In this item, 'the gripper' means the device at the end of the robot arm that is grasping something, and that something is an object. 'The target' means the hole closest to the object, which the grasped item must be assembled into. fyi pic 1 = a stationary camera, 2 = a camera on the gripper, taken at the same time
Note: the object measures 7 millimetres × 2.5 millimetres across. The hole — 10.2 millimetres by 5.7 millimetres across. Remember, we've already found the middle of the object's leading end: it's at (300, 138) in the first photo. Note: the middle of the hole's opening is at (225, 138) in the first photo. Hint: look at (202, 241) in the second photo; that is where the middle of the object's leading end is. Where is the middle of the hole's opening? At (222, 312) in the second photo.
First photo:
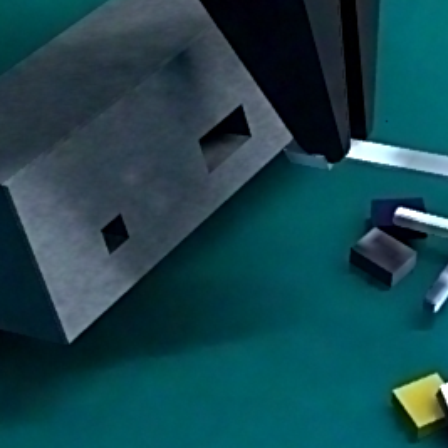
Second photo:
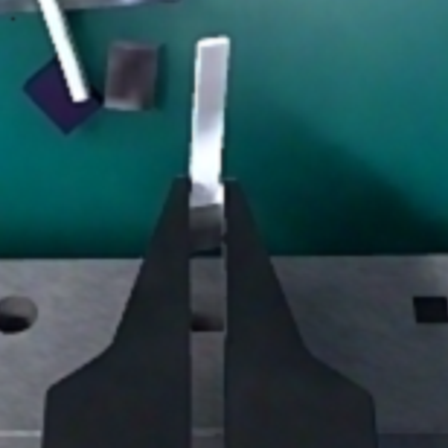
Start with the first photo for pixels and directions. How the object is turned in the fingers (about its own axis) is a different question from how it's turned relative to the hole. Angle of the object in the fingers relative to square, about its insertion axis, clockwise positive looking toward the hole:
-16.2°
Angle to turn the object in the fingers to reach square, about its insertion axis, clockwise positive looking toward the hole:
+16.2°
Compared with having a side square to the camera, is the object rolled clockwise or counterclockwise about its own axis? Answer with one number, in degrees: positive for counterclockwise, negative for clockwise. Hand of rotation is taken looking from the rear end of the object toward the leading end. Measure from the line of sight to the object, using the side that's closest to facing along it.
-35.7
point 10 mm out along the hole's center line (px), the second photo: (220, 251)
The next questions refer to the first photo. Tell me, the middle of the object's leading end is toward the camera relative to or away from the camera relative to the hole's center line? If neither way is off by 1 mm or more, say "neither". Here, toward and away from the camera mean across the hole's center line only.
away
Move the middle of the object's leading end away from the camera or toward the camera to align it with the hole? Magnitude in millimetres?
toward, 1.4 mm
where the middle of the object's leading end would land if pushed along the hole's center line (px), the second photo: (204, 314)
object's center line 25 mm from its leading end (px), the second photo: (214, 69)
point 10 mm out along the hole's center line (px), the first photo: (281, 146)
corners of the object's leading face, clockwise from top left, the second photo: (168, 238), (229, 227), (236, 244), (174, 255)
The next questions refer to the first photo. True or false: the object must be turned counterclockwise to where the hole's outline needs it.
False
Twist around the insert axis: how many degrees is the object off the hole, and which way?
16.4°, counterclockwise
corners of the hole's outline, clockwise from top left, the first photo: (198, 140), (241, 103), (251, 136), (209, 174)
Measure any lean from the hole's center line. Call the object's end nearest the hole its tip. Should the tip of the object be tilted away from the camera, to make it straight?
No
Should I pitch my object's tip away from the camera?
No.
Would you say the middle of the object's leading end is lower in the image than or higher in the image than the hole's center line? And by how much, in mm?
higher, 1.5 mm
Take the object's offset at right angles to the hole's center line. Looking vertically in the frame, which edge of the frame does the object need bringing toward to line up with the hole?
The bottom edge
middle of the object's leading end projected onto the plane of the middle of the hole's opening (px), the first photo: (233, 129)
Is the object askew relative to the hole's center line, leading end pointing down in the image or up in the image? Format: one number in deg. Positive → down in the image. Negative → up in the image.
-2.1
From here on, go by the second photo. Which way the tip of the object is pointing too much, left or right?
It points too much to the left.
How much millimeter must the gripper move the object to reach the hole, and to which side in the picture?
2.0 mm to the right
